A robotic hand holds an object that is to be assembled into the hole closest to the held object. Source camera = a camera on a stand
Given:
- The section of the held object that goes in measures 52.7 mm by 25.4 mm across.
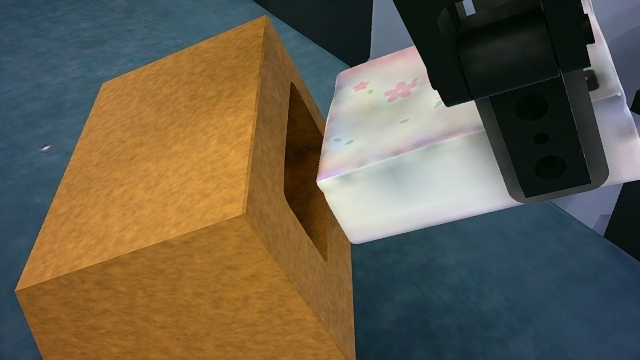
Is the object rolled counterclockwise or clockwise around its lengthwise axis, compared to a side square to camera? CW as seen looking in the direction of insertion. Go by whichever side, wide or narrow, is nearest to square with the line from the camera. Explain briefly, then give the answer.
Across its leading end, its midline runs from [322, 121] to [357, 183]
Square to the camera, that would run from [328, 112] to [352, 193]
So it's rolled about 34° counterclockwise
Answer: Counterclockwise
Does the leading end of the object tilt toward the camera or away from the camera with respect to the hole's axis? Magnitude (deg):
Away, 7 deg
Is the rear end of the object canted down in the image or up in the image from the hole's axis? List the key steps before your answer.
Leading end at [340, 153]
50 mm back along its center line: [516, 100]
If it were straight, that would be at [515, 92]
The difference has a component of 8.6 px down in the image
At about 3.86 px/mm, that's 8.6 / 3.86 = 2.2 mm
Its rear end leans asin(2.2 / 50) = 3° that way, so its leading end points up in the image
Answer: Down
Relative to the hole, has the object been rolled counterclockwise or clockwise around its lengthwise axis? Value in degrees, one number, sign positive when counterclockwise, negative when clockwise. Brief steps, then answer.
Across its leading end, its midline runs from [322, 121] to [357, 183]
Matched to the hole, that would run from [322, 122] to [357, 181]
So it's rolled about 3° clockwise
Answer: -3
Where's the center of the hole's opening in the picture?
[307, 164]
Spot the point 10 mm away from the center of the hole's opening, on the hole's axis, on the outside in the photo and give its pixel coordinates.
[339, 153]
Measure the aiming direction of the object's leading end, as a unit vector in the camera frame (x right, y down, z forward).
[-0.89, 0.25, 0.38]
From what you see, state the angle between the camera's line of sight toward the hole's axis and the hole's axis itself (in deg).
74 deg
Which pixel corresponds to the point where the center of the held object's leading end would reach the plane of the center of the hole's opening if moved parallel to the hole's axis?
[307, 164]
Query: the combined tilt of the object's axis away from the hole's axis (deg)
7 deg
